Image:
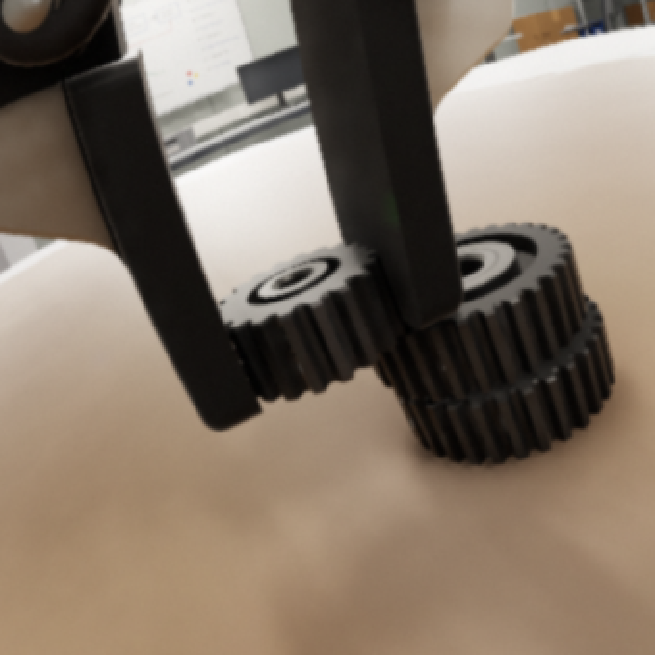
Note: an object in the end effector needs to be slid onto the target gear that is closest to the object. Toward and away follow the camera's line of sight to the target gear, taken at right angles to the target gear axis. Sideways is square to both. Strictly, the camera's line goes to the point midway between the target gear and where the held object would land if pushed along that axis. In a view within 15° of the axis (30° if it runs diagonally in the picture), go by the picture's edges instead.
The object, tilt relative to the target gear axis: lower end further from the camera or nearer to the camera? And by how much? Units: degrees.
Nearer, 0.8°
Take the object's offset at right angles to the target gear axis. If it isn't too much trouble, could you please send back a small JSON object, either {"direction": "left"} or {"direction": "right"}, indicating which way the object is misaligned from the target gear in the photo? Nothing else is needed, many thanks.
{"direction": "left"}
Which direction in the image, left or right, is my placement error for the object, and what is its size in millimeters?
Left, 20.5 mm
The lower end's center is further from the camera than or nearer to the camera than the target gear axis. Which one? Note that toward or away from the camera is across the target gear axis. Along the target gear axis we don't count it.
Nearer
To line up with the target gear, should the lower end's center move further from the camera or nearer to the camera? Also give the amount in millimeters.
Further, 9.4 mm
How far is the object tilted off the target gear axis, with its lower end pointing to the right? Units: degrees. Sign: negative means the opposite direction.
-1.3
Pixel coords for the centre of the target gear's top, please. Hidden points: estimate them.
(457, 267)
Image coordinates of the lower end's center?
(322, 349)
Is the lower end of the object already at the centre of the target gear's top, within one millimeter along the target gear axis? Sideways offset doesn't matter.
Yes
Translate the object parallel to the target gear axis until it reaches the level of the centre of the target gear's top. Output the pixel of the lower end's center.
(323, 351)
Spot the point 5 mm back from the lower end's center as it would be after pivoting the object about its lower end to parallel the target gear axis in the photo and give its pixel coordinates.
(306, 314)
